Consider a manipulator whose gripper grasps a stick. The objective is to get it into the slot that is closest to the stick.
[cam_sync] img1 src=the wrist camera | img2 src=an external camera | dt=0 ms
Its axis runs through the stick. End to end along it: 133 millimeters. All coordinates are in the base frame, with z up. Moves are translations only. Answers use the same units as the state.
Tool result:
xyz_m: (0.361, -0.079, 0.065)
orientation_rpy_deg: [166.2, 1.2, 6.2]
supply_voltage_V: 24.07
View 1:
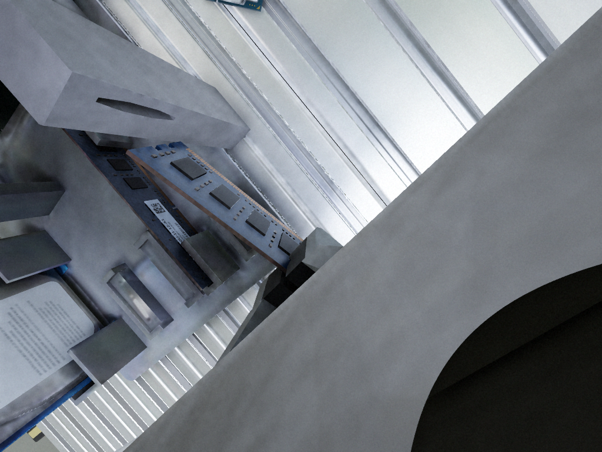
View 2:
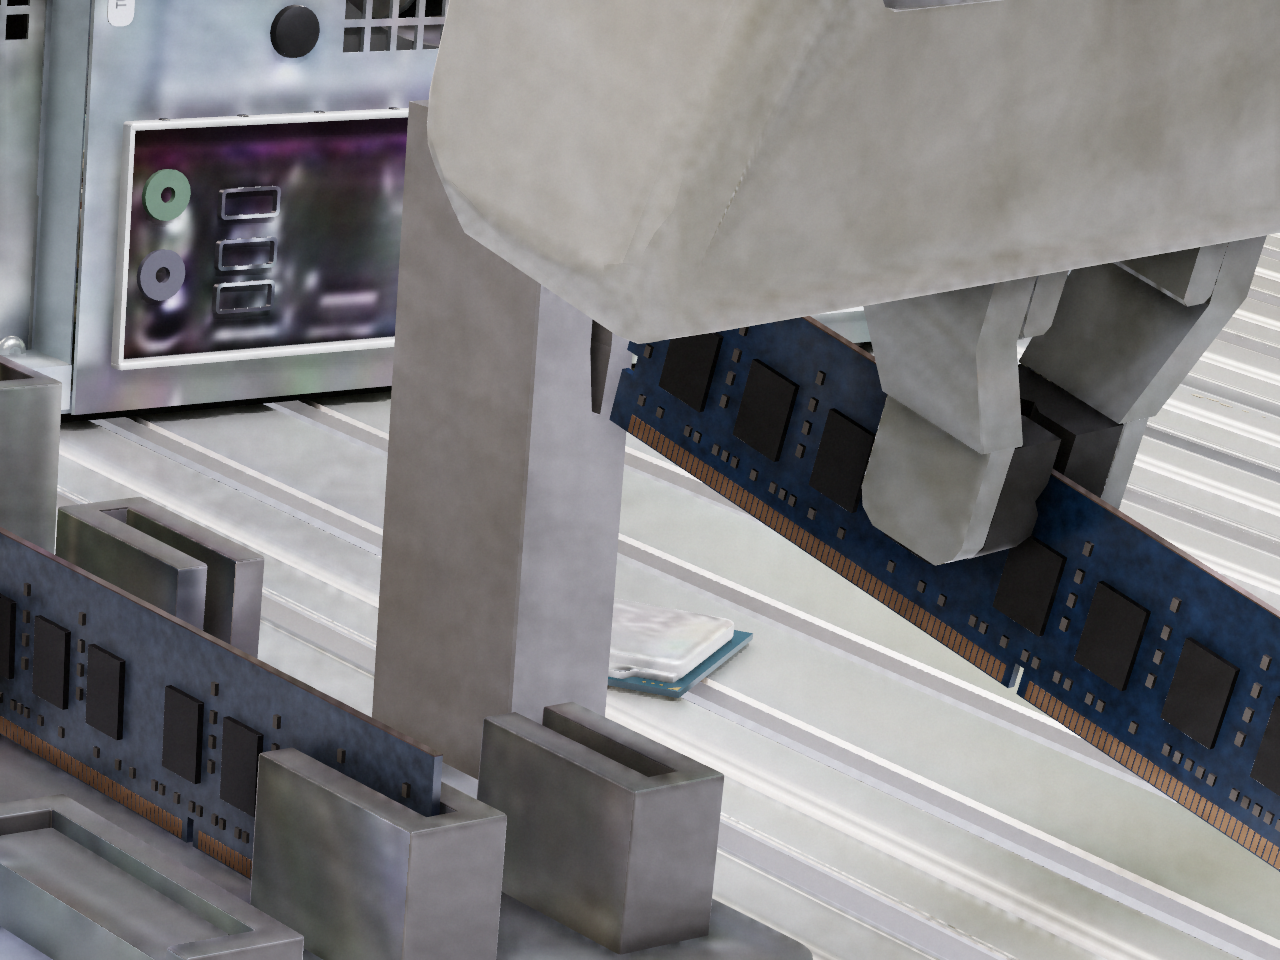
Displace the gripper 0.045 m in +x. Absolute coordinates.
(0.406, -0.079, 0.065)
